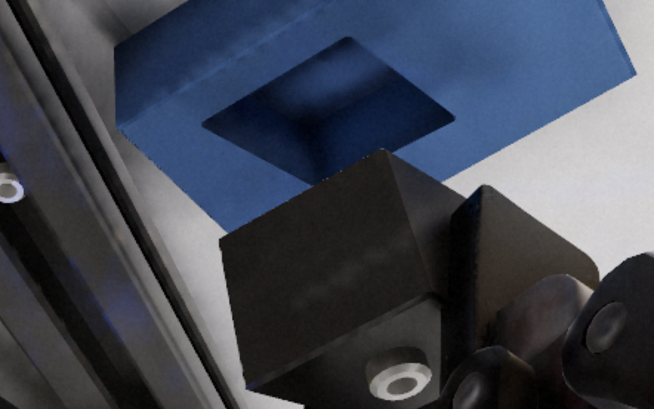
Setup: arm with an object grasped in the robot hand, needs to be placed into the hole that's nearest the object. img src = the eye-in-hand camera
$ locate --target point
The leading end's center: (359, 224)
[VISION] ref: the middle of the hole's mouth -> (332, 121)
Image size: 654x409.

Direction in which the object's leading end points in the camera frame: [-0.26, -0.76, 0.60]
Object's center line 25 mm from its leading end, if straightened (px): (393, 360)
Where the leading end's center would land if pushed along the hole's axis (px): (332, 117)
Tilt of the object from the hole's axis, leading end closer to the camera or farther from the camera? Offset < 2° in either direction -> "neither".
Closer
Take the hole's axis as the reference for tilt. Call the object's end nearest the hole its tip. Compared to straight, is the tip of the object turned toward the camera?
Yes
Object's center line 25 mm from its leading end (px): (402, 371)
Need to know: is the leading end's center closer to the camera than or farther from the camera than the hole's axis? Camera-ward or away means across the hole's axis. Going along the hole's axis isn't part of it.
Closer
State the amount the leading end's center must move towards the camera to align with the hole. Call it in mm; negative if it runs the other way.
-0.8
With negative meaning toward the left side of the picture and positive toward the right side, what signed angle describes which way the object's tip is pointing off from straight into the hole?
-2°
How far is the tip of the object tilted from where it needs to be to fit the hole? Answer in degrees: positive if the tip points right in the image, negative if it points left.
-2°
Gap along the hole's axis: 24.6 mm
